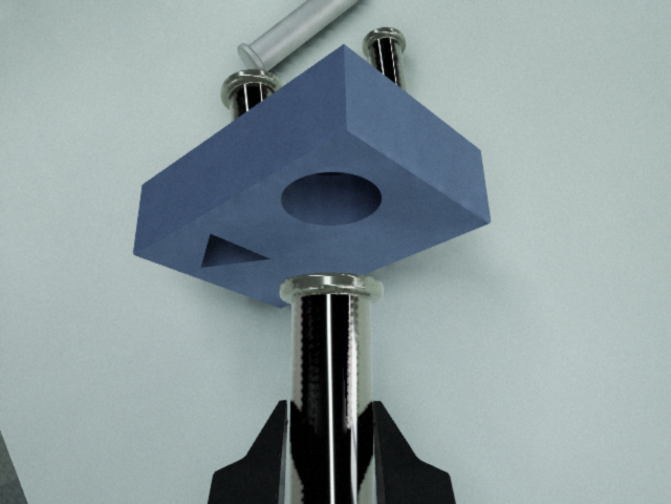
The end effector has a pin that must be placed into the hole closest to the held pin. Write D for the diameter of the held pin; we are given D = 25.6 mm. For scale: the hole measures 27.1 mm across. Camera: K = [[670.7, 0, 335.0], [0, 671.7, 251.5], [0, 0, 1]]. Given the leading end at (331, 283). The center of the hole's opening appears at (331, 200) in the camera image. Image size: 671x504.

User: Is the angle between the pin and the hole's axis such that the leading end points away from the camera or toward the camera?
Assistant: toward
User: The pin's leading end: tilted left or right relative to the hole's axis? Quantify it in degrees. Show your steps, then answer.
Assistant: Leading end at (331, 283)
50 mm back along its center line: (331, 496)
If it were straight, that would be at (335, 495)
The difference has a component of 4.5 px left
At about 4.51 px/mm, that's 4.5 / 4.51 = 1.0 mm
Its back end leans asin(1.0 / 50) = 1° that way, so its leading end points right
Answer: right, 1°
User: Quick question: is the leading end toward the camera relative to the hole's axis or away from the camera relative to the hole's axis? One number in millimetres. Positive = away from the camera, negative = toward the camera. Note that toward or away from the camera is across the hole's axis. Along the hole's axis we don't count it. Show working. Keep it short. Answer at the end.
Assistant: Leading end at (331, 283), hole at (331, 200)
Gap along the axis ≈ 25.1 mm
Pushed straight in, it lands at (329, 197)
Its miss has a component of 3.6 px toward the camera
Scale that way ≈ 1.98 px/mm
Offset = 3.6 / 1.98 = 1.8 mm
Answer: -1.8
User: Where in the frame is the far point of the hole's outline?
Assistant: (331, 225)
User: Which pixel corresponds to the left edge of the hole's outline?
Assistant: (280, 201)
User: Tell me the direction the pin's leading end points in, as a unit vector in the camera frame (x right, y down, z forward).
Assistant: [0.00, -0.97, 0.26]
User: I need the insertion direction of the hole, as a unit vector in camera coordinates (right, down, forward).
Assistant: [-0.02, -0.89, 0.46]
